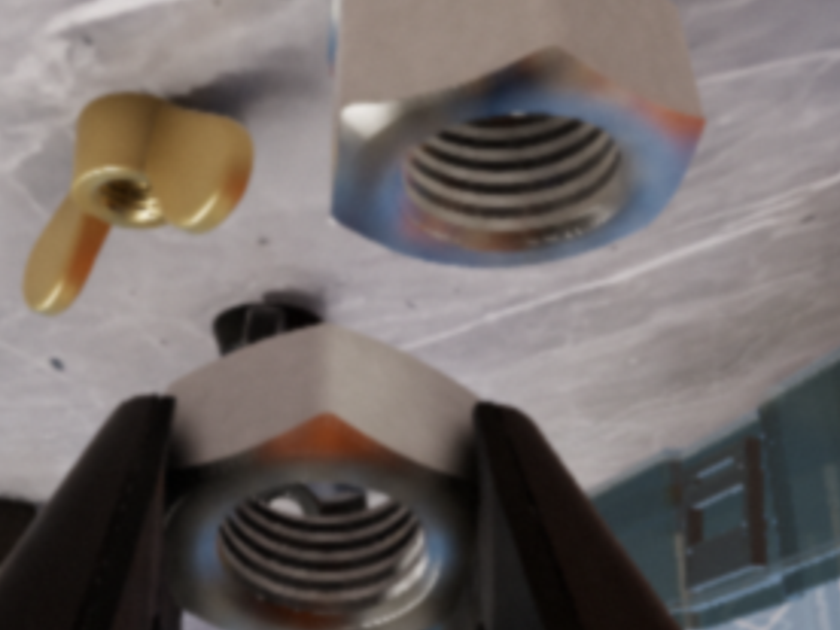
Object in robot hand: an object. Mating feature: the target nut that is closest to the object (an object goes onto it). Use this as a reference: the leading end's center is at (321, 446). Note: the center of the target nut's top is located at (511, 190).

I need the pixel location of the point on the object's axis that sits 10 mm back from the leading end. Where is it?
(319, 544)
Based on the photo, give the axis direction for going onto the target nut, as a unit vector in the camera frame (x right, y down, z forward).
[0.00, -0.79, 0.61]
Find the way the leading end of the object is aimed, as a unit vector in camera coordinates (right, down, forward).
[-0.03, -0.42, 0.90]
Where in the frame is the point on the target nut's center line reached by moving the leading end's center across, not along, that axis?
(523, 337)
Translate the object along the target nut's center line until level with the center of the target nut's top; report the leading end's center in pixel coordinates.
(324, 324)
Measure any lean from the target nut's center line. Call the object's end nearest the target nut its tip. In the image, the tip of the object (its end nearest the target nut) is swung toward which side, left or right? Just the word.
left
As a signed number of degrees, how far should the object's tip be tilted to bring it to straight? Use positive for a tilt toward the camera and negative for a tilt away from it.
+27°
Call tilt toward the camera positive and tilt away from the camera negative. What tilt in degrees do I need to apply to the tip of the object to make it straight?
+27°
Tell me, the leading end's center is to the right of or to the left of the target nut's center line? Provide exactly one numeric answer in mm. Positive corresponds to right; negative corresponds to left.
-13.7
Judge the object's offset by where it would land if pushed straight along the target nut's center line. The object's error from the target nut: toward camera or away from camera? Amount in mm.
Away from camera, 19.7 mm.
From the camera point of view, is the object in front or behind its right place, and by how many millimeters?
Behind, 19.7 mm
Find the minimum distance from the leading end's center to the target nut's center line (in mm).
24.0 mm
